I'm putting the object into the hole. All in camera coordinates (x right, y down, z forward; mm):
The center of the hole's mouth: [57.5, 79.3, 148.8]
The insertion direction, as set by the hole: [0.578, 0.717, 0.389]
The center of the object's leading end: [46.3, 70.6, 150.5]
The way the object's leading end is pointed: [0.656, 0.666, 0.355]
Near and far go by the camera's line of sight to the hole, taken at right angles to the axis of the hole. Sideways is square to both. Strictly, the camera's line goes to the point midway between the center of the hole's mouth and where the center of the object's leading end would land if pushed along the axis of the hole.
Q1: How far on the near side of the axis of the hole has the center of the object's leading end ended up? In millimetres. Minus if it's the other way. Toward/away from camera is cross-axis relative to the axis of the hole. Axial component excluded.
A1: -7.1

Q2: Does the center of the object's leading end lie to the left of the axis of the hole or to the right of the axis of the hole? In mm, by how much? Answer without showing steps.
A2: left, 2.8 mm

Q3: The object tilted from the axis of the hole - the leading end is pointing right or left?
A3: right

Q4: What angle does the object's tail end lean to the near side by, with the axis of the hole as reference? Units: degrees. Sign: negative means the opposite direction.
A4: -2
